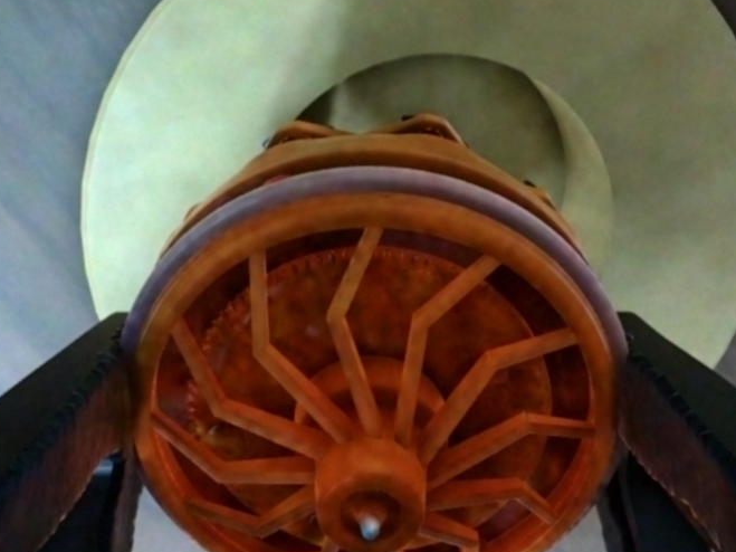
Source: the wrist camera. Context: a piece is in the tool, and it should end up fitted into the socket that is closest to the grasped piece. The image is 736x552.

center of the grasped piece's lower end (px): [371, 297]
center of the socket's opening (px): [433, 234]
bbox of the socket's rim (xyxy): [250, 53, 612, 396]
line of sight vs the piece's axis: 31 degrees
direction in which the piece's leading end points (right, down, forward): [0.04, -0.34, 0.94]
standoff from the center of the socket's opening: 20 mm
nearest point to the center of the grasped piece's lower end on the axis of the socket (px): [460, 293]
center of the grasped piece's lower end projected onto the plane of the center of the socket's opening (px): [359, 236]
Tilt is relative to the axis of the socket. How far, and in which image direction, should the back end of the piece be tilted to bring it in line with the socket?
7° to the right
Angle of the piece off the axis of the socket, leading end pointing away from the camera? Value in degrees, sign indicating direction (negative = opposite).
-3
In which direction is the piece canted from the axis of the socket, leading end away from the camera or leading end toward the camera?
toward
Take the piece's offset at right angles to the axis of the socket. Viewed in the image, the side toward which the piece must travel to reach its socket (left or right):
Right
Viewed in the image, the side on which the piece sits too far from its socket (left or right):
Left
